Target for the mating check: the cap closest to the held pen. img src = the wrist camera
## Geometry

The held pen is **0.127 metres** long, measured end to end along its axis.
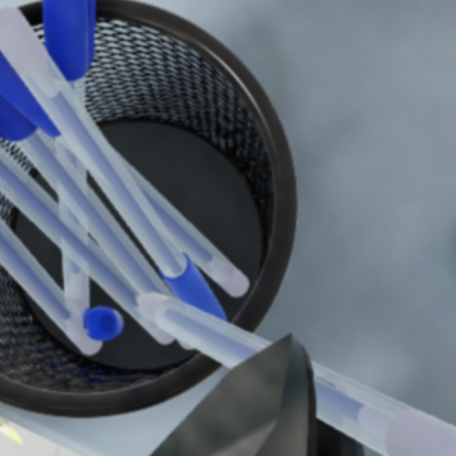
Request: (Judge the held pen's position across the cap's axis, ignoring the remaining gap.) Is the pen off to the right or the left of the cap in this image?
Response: The right
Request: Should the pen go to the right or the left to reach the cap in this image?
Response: The left
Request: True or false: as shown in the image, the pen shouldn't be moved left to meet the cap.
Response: False
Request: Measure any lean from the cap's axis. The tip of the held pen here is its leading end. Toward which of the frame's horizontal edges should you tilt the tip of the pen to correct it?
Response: Toward the bottom edge
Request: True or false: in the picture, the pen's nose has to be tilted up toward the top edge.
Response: False
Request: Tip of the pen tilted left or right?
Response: Left
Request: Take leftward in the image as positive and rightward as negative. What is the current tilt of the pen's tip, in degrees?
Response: 21°
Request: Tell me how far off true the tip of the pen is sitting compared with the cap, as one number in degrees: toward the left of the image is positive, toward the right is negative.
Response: 21°
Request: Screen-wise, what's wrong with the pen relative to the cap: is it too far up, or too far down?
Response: It's too far up on the screen.
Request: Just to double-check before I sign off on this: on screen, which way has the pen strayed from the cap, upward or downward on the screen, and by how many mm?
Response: Upward, 6.6 mm
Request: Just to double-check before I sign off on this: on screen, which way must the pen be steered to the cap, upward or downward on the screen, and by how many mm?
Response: Downward, 6.6 mm
